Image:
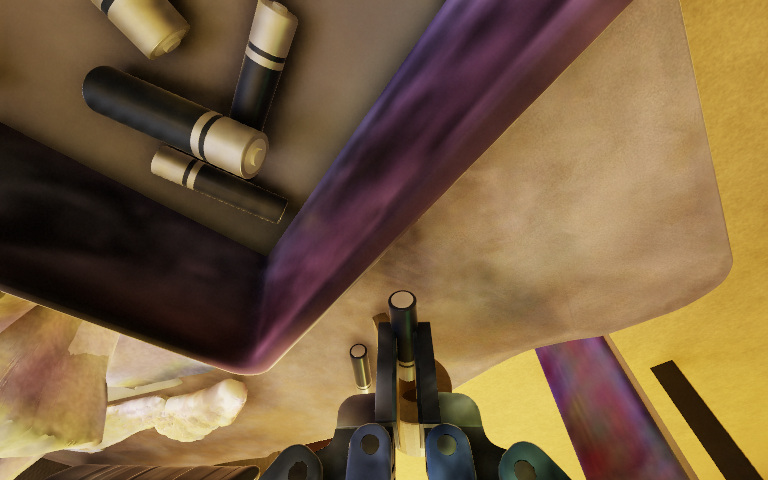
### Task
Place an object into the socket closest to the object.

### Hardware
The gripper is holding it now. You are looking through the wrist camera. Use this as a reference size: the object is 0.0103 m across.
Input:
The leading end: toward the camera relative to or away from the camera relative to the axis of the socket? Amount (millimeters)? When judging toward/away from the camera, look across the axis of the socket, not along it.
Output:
3.9 mm away
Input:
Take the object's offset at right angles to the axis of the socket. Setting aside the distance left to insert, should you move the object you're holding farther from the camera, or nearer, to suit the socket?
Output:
Nearer
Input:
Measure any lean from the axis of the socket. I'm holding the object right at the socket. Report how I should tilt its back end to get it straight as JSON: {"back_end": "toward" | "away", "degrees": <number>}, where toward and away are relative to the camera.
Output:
{"back_end": "toward", "degrees": 2}
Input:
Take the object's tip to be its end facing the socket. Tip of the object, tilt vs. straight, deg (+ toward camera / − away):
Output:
2°
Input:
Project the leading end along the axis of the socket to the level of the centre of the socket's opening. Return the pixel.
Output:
[408, 376]
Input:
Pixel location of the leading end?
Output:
[408, 371]
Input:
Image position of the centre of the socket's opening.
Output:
[414, 384]
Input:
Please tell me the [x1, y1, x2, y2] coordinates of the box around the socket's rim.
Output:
[397, 369, 430, 401]
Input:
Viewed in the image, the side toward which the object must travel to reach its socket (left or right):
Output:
Right
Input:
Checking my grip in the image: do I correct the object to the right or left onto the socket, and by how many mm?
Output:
Right, 2.0 mm
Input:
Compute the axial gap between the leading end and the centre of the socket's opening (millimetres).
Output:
3.8
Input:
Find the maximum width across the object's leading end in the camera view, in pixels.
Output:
24
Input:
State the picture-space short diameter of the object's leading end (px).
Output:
22
